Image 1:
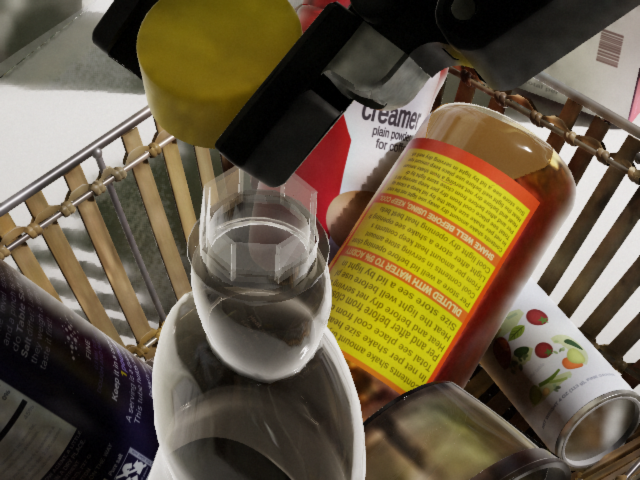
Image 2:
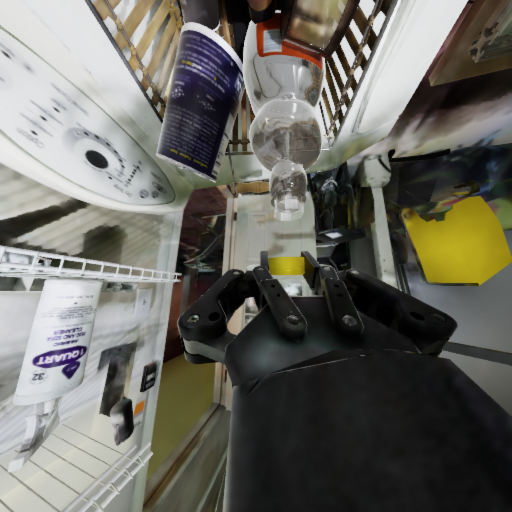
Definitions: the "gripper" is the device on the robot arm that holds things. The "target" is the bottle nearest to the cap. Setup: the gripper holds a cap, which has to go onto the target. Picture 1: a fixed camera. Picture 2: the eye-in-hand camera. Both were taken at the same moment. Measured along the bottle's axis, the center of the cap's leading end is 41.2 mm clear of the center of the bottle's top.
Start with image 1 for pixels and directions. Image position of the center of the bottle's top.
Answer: (259, 204)
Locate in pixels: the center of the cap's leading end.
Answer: (226, 85)
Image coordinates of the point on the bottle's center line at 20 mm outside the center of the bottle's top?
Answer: (260, 143)
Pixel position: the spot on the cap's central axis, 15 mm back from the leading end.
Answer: (219, 37)
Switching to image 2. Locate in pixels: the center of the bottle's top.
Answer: (288, 215)
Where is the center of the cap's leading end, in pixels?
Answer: (285, 257)
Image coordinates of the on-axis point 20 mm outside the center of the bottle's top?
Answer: (288, 234)
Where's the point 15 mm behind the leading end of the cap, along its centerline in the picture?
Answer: (286, 273)
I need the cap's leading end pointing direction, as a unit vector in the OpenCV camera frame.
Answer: [-0.02, -1.00, 0.07]
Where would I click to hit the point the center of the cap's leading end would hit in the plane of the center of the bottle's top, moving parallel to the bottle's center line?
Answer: (285, 218)
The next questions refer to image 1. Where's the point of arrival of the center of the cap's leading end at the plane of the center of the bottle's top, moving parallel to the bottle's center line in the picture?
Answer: (228, 217)
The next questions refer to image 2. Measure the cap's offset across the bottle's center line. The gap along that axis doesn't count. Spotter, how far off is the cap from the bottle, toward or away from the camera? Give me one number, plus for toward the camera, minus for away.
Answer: -7.8 mm
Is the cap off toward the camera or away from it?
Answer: away
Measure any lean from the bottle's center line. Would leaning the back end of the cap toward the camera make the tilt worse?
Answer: No
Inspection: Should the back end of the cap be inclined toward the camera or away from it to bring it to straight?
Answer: The back end should be inclined 9° toward the camera.
